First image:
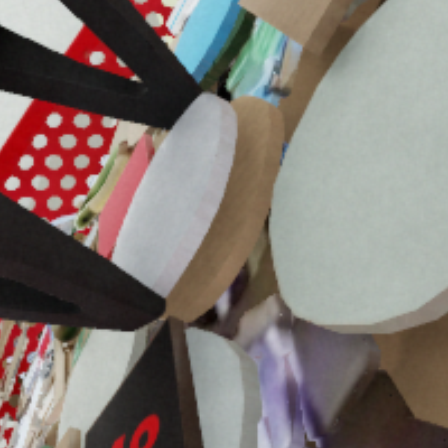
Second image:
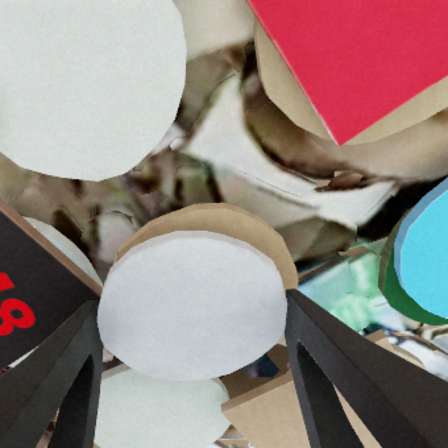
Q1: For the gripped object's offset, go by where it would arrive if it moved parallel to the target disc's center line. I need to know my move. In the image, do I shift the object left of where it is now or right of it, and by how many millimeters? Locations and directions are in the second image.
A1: Right of it, 3.3 mm
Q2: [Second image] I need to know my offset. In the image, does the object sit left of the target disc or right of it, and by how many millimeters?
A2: Left of it, 3.3 mm
